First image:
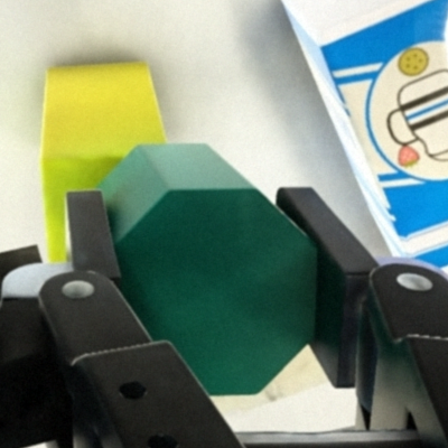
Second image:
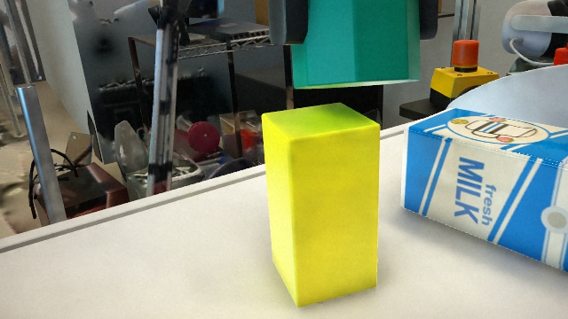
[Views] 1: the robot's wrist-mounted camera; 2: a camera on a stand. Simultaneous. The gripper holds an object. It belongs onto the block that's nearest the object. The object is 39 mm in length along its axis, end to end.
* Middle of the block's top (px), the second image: (317, 118)
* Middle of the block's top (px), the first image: (107, 213)
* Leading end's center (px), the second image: (356, 84)
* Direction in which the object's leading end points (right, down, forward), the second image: [0.06, 0.99, 0.12]
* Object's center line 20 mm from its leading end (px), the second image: (353, 20)
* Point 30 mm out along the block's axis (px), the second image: (314, 20)

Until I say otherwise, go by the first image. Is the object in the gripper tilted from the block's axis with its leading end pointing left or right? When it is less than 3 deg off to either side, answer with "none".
Left

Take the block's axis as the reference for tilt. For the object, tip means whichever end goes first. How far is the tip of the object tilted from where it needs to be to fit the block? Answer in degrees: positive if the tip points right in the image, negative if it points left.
-6°
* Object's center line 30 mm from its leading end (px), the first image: (202, 275)
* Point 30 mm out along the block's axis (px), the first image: (114, 291)

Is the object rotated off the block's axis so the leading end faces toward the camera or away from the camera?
Away

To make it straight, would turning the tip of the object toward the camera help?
Yes
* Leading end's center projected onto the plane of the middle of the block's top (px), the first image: (168, 206)
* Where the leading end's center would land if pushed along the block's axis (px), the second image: (356, 111)

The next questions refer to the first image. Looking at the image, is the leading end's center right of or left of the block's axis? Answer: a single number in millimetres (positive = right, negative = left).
14.1
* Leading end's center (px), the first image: (173, 227)
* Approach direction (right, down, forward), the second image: [0.06, 0.92, 0.38]

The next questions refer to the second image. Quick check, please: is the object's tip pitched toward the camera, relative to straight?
Yes
